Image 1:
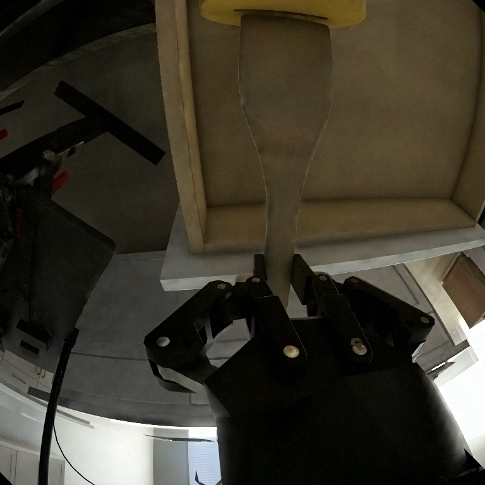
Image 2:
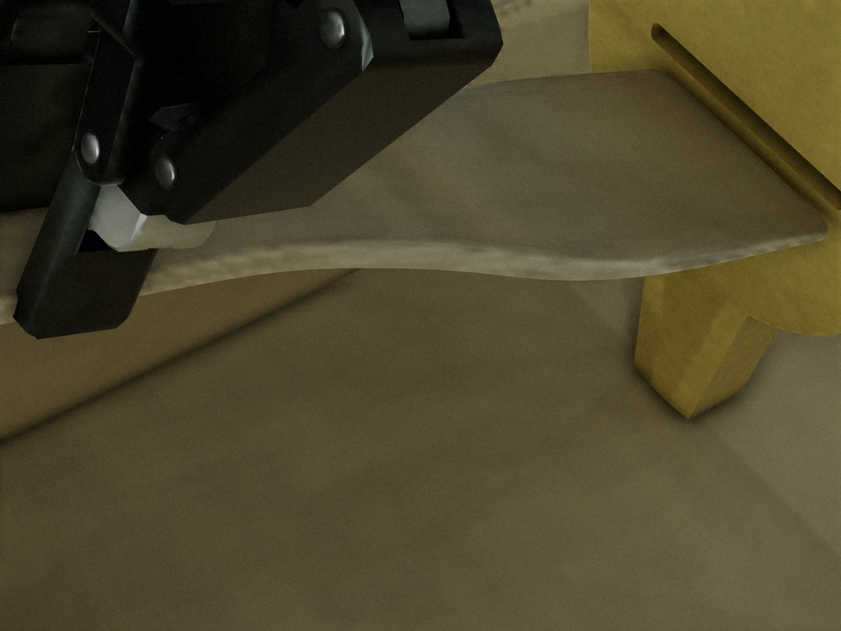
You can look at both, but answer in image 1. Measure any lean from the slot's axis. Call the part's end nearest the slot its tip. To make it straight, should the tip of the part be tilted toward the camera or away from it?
The tip should be tilted 16° toward the camera.
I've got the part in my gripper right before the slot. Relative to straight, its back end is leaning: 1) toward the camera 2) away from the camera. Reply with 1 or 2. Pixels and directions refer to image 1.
1
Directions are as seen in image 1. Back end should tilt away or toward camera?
away
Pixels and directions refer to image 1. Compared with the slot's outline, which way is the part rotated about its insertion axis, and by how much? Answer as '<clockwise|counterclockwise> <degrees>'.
counterclockwise 3
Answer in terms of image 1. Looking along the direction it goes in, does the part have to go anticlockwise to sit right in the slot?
No
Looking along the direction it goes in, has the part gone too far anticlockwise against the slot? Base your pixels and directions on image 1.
Yes
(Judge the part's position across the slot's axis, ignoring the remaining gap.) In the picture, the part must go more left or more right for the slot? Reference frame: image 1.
More left
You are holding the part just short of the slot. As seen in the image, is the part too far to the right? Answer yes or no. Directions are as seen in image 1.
Yes
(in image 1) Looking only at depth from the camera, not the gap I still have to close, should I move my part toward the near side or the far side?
Toward the near side.
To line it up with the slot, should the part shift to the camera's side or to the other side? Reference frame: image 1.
the camera's side
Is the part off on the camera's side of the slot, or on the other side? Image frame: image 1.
the other side
